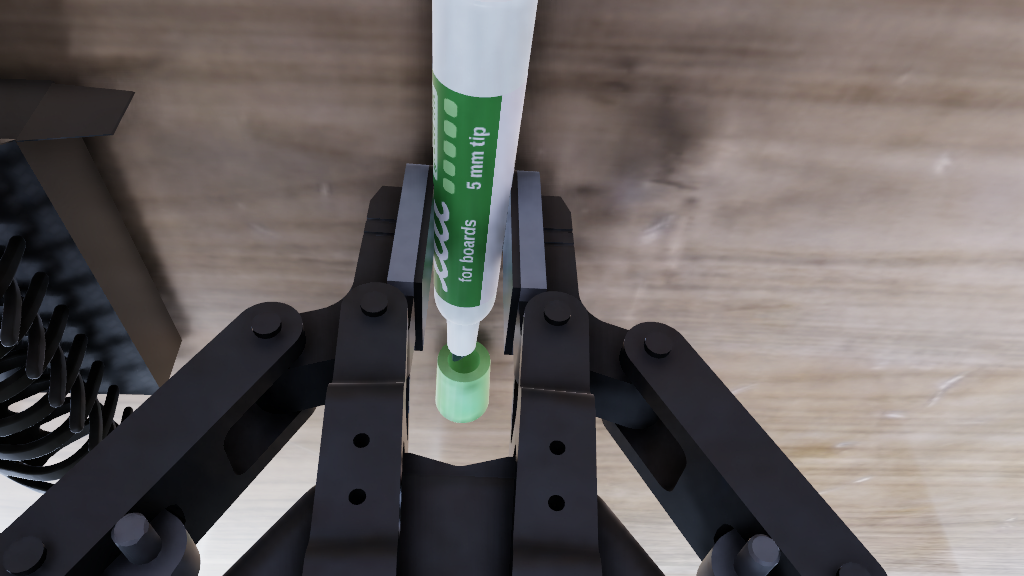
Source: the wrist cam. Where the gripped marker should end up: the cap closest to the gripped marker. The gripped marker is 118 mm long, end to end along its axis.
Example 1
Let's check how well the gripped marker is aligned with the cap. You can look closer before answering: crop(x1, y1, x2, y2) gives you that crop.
crop(380, 280, 520, 420)
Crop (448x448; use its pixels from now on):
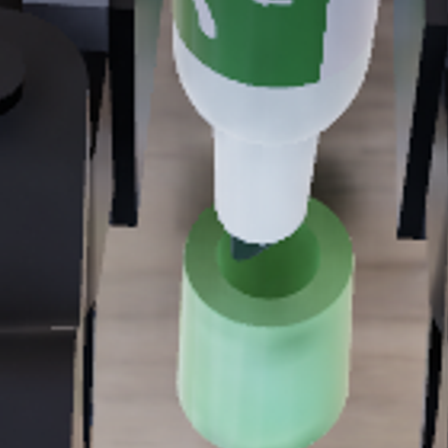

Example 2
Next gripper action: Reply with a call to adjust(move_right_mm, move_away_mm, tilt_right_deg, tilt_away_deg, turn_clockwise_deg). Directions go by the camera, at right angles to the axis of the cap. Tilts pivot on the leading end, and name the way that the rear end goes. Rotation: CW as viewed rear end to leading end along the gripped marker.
adjust(1.8, 1.8, -1, 0, 0)

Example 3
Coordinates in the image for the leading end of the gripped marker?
(249,253)

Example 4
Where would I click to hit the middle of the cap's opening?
(268,255)

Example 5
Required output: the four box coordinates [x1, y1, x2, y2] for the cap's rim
[217, 212, 320, 298]

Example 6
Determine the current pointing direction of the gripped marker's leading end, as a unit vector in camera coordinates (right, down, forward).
[-0.09, 0.62, 0.78]

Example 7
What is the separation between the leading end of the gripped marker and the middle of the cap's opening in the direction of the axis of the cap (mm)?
3.0 mm

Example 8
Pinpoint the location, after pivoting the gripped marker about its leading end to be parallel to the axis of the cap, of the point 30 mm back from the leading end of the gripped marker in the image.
(255,47)

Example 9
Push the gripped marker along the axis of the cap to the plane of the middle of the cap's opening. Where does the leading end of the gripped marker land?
(248,271)
